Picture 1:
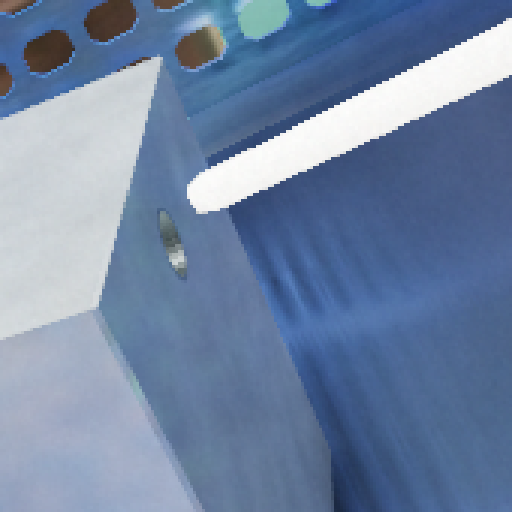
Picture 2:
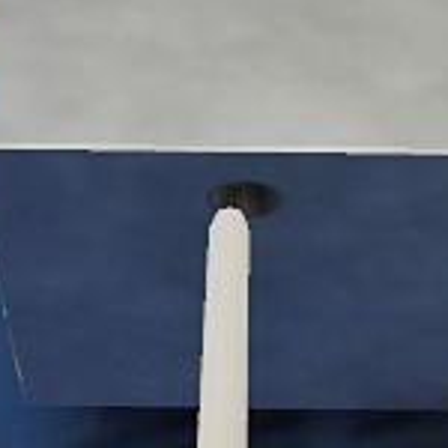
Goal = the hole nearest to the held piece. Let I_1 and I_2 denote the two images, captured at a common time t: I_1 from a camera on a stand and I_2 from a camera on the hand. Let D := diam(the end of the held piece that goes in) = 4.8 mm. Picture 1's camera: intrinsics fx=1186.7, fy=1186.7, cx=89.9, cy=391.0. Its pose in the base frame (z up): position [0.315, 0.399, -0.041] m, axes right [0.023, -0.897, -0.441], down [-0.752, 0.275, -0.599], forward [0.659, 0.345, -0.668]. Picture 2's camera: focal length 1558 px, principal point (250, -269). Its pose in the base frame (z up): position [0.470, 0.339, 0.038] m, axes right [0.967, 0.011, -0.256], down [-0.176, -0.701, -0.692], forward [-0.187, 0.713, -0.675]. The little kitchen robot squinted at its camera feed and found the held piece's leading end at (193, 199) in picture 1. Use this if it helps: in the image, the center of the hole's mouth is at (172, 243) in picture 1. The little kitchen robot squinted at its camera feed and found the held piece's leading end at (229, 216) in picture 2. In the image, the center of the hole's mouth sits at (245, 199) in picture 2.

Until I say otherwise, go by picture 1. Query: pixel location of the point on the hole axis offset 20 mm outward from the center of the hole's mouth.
(332, 188)
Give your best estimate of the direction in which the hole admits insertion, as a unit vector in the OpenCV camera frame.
[-0.90, 0.28, 0.34]
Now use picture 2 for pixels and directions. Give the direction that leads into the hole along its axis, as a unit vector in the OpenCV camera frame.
[0.01, -0.70, 0.71]
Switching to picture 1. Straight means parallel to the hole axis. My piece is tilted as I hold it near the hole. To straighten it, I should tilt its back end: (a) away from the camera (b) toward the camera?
a
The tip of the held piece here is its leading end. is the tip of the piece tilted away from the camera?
yes
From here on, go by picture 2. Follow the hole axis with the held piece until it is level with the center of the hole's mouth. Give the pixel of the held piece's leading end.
(230, 177)
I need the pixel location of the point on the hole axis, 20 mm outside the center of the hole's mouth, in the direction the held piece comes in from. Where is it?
(243, 361)
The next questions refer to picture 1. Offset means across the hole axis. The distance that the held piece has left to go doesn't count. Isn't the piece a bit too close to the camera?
Yes
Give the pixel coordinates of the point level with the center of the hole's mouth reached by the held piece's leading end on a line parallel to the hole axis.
(153, 213)
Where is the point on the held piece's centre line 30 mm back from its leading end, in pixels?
(442, 80)
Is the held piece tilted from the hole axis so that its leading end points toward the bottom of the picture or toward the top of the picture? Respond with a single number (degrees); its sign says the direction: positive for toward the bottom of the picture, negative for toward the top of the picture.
+5.7
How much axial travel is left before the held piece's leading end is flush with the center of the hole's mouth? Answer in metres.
0.0051 m
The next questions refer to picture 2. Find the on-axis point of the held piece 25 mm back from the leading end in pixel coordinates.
(222, 421)
